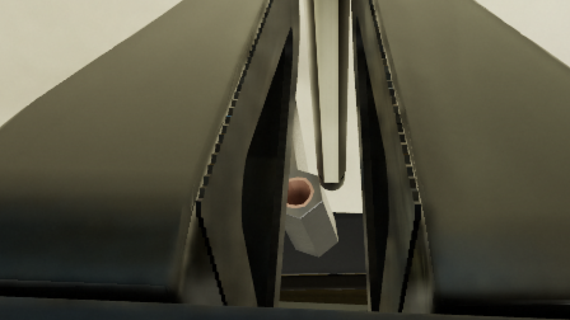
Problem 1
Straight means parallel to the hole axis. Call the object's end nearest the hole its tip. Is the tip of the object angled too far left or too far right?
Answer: Too far left
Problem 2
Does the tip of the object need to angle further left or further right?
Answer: Further right
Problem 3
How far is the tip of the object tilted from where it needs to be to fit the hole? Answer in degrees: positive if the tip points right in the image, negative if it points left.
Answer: -5°
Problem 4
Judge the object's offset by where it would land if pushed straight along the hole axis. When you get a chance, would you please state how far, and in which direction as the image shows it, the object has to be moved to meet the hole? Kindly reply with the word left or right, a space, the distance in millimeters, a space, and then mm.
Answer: left 10.8 mm
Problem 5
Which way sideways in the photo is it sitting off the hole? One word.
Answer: right
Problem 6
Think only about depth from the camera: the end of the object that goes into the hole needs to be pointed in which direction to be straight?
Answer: Toward the camera
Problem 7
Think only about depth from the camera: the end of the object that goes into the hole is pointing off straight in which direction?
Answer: Away from the camera
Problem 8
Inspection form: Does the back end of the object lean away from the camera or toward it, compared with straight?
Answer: The back end leans 8° toward the camera.
